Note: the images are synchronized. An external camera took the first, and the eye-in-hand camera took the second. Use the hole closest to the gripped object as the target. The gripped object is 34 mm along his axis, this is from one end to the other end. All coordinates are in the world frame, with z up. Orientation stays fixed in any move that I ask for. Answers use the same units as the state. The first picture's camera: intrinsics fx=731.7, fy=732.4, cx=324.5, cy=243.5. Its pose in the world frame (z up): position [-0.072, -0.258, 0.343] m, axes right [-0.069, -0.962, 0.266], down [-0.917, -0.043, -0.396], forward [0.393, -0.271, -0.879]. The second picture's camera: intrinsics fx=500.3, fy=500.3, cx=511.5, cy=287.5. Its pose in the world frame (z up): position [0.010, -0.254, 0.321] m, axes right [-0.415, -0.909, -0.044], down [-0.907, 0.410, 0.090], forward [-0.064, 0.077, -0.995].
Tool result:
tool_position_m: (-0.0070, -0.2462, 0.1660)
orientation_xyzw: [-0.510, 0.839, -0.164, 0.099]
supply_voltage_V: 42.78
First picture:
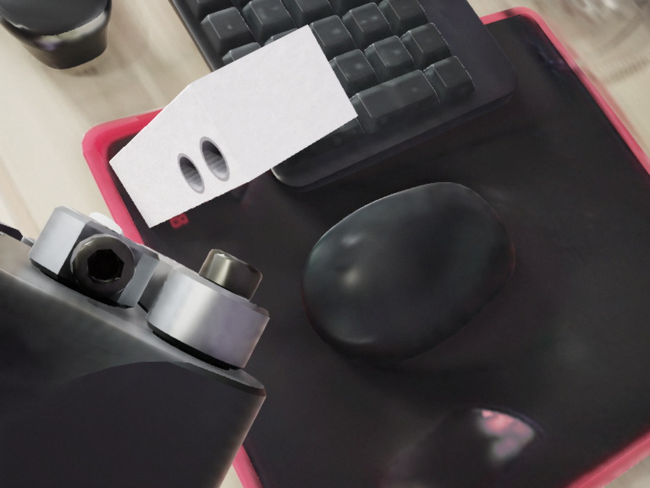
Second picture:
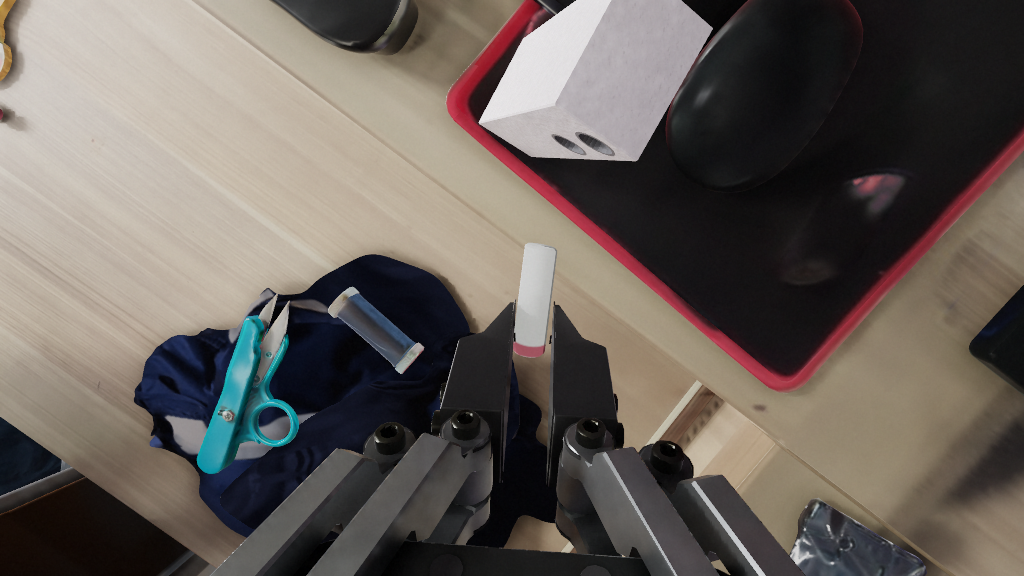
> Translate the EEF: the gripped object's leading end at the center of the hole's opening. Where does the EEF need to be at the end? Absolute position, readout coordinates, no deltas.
(0.0130, -0.2724, 0.1664)
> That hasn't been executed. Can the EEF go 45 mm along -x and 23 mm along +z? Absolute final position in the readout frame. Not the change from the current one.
(-0.0520, -0.2462, 0.1890)
